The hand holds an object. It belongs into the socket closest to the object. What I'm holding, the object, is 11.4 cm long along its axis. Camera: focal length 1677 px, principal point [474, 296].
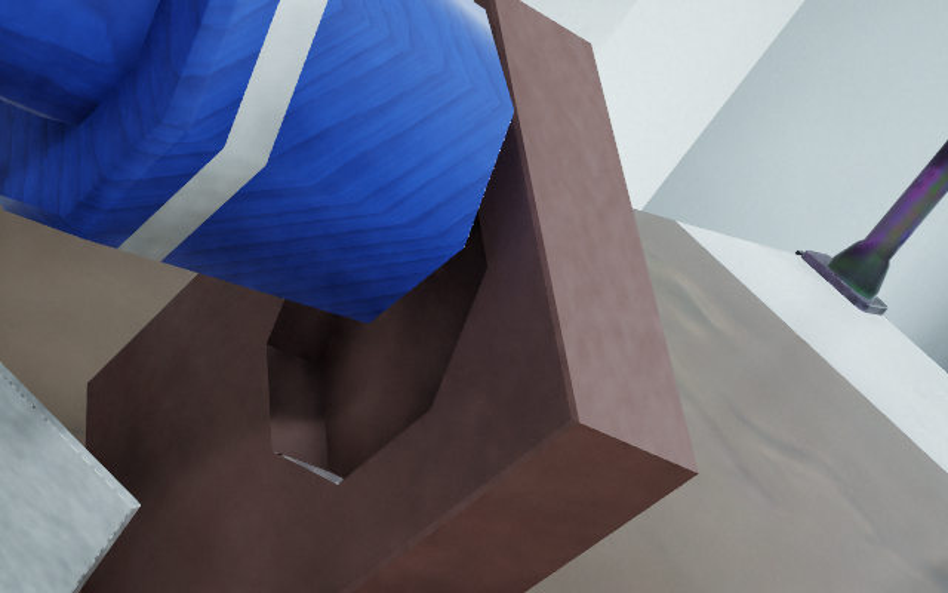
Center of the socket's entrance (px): [368, 308]
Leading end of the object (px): [387, 157]
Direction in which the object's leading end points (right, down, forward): [0.70, 0.29, 0.65]
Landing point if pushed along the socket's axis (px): [431, 180]
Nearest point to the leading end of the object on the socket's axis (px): [323, 289]
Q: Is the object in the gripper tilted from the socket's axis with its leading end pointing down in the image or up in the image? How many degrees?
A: Up, 1°
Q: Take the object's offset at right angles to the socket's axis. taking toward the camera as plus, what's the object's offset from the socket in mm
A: +1 mm
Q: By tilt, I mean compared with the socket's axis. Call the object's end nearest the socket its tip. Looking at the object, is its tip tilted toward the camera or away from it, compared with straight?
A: away
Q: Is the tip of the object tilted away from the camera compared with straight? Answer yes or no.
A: yes
